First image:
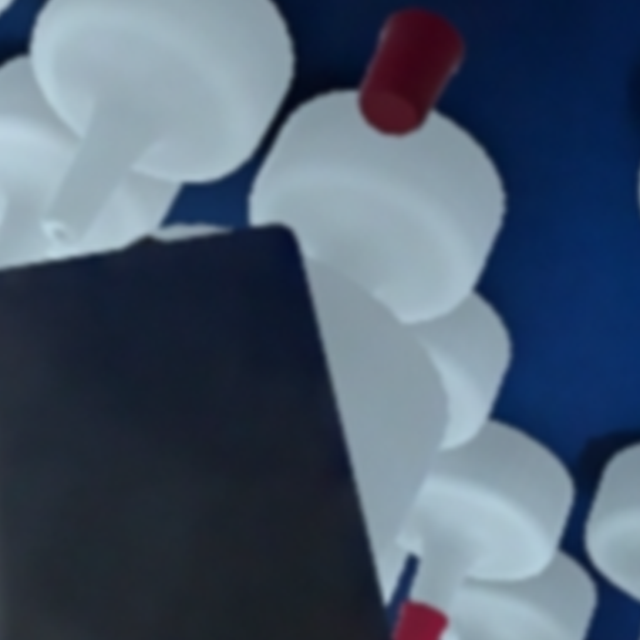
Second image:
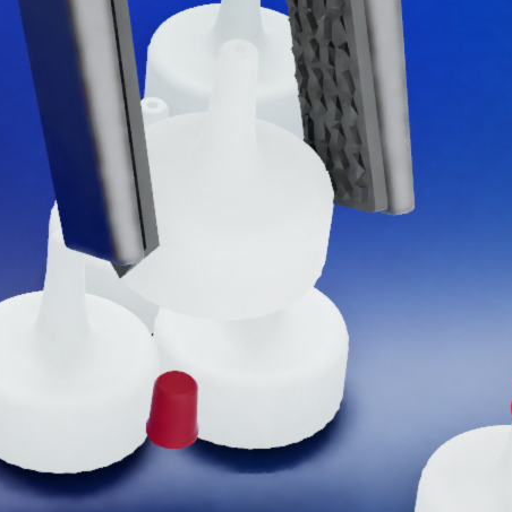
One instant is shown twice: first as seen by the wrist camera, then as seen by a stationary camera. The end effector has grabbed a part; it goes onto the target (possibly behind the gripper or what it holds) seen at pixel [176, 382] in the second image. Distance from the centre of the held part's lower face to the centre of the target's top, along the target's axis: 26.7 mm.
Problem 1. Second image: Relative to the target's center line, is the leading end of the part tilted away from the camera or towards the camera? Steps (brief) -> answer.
Leading end at (214, 246)
30 mm back along its center line: (234, 89)
If it were straight, that would be at (229, 83)
The difference has a component of 5.5 px towards the camera
At about 4.05 px/mm, that's 5.5 / 4.05 = 1.4 mm
Its back end leans asin(1.4 / 30) = 3° that way, so its leading end points away from the camera
Answer: Away
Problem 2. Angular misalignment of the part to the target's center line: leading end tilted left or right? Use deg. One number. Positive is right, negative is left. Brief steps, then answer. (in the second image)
Leading end at (214, 246)
30 mm back along its center line: (234, 89)
If it were straight, that would be at (229, 83)
The difference has a component of 5.5 px right
At about 6.98 px/mm, that's 5.5 / 6.98 = 0.8 mm
Its back end leans asin(0.8 / 30) = 2° that way, so its leading end points left
Answer: -2
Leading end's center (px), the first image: (275, 353)
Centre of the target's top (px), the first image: (388, 114)
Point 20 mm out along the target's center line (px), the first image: (312, 273)
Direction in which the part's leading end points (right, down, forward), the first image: [0.44, -0.78, 0.45]
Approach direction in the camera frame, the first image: [0.39, -0.79, 0.47]
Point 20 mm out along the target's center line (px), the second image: (185, 281)
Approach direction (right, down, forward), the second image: [-0.04, 0.77, 0.64]
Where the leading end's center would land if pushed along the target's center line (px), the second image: (202, 382)
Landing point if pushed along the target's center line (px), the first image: (377, 139)
